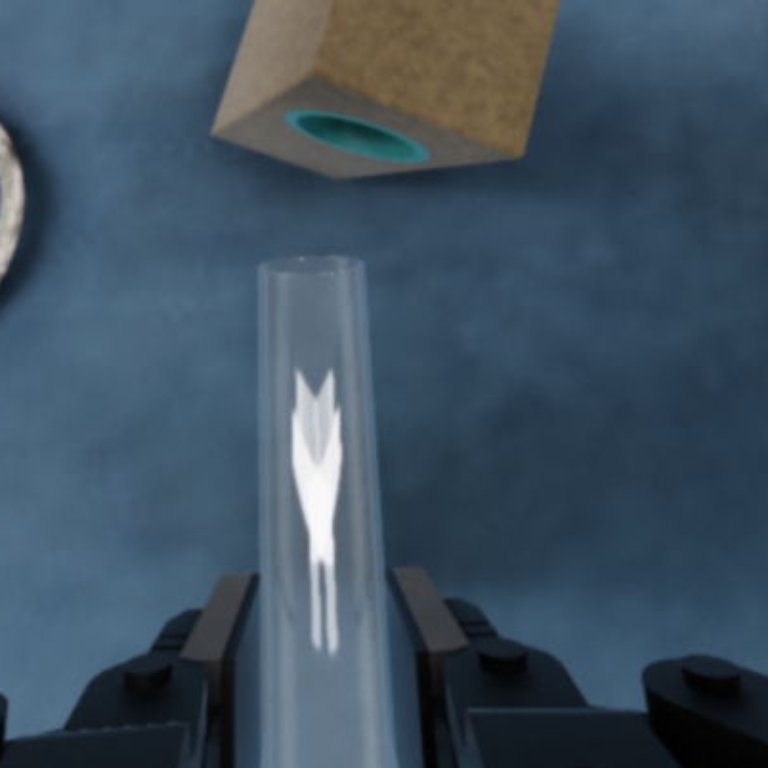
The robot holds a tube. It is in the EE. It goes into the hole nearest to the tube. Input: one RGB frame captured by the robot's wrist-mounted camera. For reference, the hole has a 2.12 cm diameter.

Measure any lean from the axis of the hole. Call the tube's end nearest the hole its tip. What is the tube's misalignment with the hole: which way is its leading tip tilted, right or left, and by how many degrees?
Left, 18 degrees
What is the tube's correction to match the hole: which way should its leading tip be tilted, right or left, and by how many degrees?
Right, 18 degrees
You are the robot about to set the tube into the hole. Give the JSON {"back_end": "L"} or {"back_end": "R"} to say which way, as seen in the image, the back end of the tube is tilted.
{"back_end": "R"}
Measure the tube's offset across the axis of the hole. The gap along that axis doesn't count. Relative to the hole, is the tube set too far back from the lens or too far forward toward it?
Too far back from the lens, 13.4 mm.
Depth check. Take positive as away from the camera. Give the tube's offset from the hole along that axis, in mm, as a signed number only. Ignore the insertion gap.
+13.4
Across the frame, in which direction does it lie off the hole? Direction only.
left
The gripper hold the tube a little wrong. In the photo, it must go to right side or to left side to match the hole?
Right side
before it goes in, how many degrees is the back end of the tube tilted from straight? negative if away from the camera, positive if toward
+10°
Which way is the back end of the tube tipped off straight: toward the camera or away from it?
The back end is tipped toward the camera.
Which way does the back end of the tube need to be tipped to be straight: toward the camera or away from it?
The back end needs to be tipped away from the camera.
